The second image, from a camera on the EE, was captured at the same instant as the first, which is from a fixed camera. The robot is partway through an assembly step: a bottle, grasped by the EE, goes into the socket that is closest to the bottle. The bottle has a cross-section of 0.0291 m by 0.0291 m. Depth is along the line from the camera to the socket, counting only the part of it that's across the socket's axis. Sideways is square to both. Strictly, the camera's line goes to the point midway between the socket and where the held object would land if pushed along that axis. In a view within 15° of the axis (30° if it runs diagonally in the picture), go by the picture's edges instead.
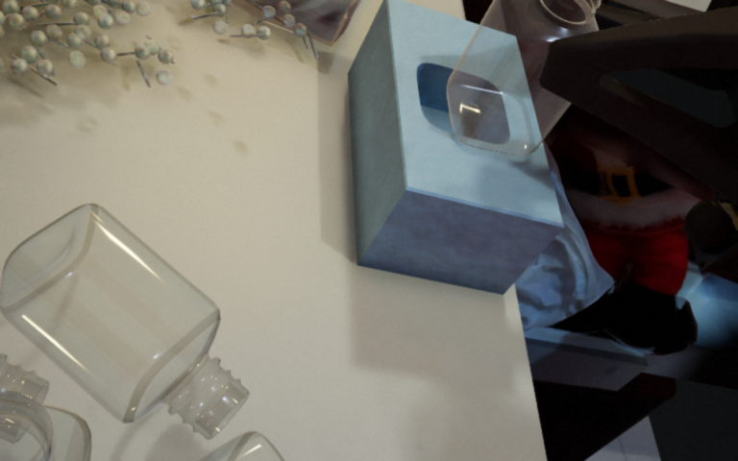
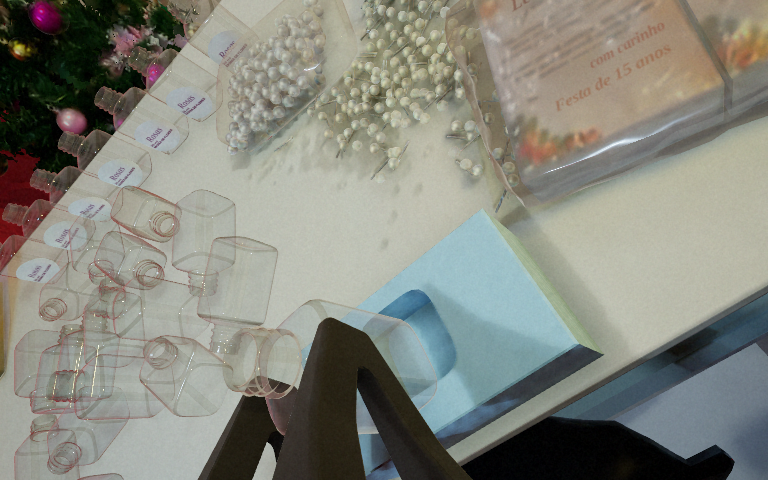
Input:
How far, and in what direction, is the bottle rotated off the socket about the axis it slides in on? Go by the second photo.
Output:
2 degrees counterclockwise
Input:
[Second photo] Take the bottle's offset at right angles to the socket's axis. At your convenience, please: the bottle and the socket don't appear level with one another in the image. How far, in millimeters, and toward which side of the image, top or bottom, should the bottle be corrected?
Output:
Toward the top, 10 mm
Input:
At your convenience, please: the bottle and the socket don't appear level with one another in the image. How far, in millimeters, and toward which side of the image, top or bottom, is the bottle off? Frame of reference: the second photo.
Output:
Toward the bottom, 10 mm
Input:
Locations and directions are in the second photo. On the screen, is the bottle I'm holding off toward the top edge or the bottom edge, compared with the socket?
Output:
bottom
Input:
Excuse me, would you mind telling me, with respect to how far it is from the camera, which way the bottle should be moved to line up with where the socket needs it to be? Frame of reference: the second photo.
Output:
Nearer the camera
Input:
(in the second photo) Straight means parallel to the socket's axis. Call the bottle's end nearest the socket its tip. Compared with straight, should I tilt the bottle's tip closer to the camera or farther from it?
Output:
Farther from the camera.
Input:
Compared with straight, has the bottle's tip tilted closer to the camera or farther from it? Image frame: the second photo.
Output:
Closer to the camera.
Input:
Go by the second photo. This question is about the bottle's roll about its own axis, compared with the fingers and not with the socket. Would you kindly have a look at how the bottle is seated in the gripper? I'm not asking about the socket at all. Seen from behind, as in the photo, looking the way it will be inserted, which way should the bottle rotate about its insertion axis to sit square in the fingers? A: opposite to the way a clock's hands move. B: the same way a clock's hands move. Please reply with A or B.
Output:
B
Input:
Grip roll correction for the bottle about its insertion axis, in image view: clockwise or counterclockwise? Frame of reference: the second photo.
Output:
clockwise
